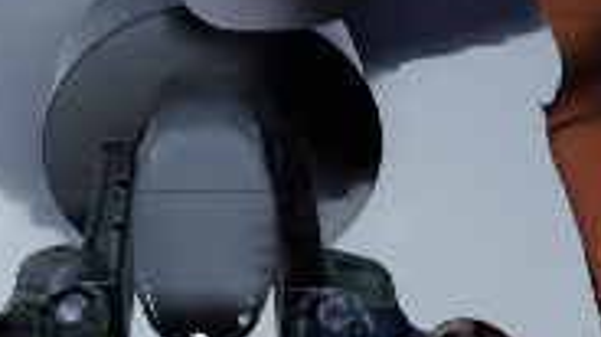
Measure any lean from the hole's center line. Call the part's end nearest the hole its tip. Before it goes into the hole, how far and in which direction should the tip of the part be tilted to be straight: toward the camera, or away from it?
16.6° toward the camera
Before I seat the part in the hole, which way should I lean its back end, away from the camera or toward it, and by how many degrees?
Away from the camera, by 16.6 degrees.
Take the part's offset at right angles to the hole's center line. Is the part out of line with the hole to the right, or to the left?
left
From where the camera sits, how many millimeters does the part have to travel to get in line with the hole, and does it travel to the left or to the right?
2.3 mm, to the right
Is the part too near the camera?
No
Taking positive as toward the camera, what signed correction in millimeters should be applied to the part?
+3.7 mm
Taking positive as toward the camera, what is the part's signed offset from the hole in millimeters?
-3.7 mm
